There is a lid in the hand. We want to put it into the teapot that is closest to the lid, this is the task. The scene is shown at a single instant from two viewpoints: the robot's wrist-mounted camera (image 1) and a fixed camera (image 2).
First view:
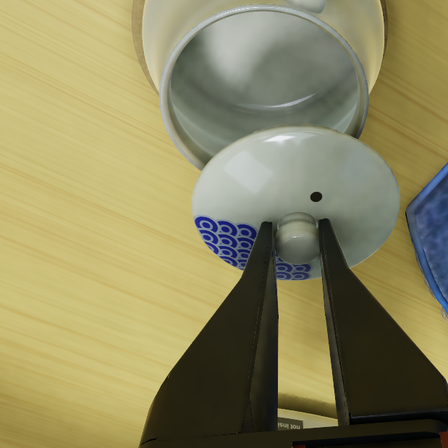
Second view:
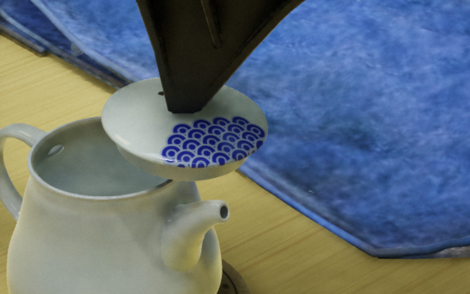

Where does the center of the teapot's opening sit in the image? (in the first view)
[265, 105]

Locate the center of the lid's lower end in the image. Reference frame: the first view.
[295, 186]

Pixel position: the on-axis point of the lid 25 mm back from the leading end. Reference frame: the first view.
[298, 243]

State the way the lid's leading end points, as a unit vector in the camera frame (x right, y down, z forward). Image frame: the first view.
[-0.06, -0.66, 0.75]

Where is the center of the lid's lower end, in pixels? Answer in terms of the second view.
[182, 144]

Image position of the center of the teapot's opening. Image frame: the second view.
[108, 155]

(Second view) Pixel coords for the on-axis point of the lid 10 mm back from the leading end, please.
[184, 122]

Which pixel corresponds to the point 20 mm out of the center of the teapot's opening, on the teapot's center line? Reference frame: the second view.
[106, 109]

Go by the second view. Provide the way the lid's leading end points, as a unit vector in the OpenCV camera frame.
[-0.10, 0.84, 0.54]

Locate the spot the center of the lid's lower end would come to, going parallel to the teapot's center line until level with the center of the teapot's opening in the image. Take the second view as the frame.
[182, 153]

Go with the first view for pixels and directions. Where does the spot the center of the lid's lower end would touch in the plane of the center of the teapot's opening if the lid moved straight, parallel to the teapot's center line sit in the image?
[295, 180]

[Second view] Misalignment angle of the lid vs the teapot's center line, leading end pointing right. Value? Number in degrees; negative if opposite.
-6

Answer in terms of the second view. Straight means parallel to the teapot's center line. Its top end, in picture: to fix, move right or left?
left

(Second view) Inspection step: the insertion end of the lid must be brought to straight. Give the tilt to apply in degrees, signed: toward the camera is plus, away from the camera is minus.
3°

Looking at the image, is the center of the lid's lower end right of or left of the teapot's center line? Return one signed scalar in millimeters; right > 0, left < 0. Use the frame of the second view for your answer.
28.5

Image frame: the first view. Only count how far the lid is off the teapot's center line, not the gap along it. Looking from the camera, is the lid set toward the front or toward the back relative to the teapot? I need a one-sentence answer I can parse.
It is set toward the back.

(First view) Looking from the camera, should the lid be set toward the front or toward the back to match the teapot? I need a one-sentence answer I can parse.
It should be set toward the front.
